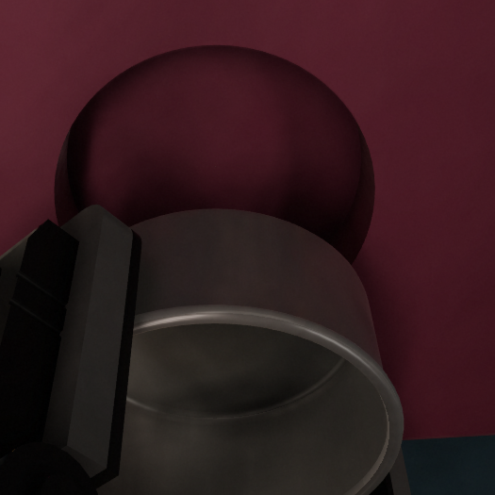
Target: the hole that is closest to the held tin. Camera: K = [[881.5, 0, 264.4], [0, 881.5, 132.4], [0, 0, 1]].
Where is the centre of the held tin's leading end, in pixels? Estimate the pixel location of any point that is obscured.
[216, 321]

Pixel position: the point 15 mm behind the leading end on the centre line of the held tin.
[214, 403]

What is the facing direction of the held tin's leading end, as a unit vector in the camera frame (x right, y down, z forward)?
[-0.03, -0.58, 0.81]

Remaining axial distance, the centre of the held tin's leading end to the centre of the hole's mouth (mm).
8.0 mm

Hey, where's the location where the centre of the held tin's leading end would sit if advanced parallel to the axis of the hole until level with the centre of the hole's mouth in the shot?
[215, 293]

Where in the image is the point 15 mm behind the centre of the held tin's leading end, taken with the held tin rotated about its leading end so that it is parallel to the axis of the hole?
[217, 382]

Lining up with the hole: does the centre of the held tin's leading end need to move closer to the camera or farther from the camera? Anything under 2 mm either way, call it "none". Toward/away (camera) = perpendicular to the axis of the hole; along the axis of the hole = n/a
closer

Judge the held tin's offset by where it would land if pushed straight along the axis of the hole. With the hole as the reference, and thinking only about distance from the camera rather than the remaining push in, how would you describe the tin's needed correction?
Closer to the camera

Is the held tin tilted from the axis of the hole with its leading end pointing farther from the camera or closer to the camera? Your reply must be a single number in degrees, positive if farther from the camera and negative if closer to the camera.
-14.7

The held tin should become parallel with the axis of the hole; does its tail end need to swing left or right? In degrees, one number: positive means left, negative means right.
-1.6

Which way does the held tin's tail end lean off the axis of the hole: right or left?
left
